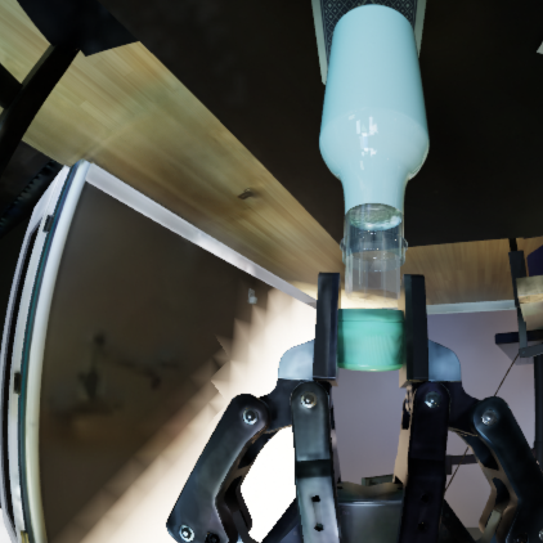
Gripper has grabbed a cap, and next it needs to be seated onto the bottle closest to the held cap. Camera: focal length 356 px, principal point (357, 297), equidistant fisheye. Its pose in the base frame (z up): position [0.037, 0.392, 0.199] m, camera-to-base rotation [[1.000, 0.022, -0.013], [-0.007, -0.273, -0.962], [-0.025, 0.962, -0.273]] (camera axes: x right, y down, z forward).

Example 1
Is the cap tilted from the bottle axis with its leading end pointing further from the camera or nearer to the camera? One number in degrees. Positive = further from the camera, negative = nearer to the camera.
-10

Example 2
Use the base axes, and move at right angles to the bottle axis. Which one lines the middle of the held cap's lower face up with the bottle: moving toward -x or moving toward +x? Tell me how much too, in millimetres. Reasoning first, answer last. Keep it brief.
Move to the right ≈ 0.8 mm, along [1.00, 0.03, 0.00]
Move further from the camera ≈ -2.4 mm, along [0.03, -1.00, 0.00]
x: 0.8 × 1.0 + -2.4 × 0.03 = 0.7 mm
Answer: +x, 0.7 mm

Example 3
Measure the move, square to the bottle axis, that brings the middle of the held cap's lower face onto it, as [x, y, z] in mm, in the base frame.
[0.7, 2.4, 0.0]

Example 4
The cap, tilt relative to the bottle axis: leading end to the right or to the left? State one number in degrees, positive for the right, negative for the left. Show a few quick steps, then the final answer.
Leading end at (370, 310)
20 mm back along its center line: (368, 366)
If it were straight, that would be at (369, 366)
The difference has a component of 0.9 px to the left
At about 2.84 px/mm, that's 0.9 / 2.84 = 0.3 mm
Its rear end leans asin(0.3 / 20) = 1° that way, so its leading end points to the right
Answer: 1

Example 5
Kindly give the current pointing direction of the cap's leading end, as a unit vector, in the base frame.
[0.01, 0.18, -0.98]

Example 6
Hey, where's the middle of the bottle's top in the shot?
(373, 296)

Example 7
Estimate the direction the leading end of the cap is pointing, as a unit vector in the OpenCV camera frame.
[0.03, -0.99, 0.10]

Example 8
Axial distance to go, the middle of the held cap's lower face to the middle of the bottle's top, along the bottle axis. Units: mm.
4.7 mm

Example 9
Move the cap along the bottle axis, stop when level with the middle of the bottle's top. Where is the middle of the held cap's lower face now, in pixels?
(371, 297)

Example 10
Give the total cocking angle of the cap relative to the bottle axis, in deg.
10°
